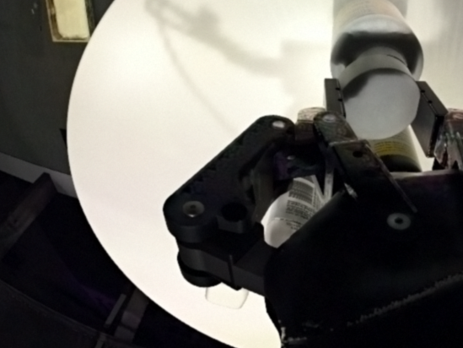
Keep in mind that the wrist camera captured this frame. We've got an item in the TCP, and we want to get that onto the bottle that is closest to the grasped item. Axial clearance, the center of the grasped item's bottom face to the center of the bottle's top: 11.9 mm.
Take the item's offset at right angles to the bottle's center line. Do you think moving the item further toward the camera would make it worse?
Yes
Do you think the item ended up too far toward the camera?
Yes
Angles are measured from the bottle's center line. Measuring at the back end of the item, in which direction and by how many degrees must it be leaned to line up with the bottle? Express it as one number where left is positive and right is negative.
+4°
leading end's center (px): (374, 90)
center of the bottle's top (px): (381, 81)
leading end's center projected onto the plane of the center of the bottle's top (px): (372, 80)
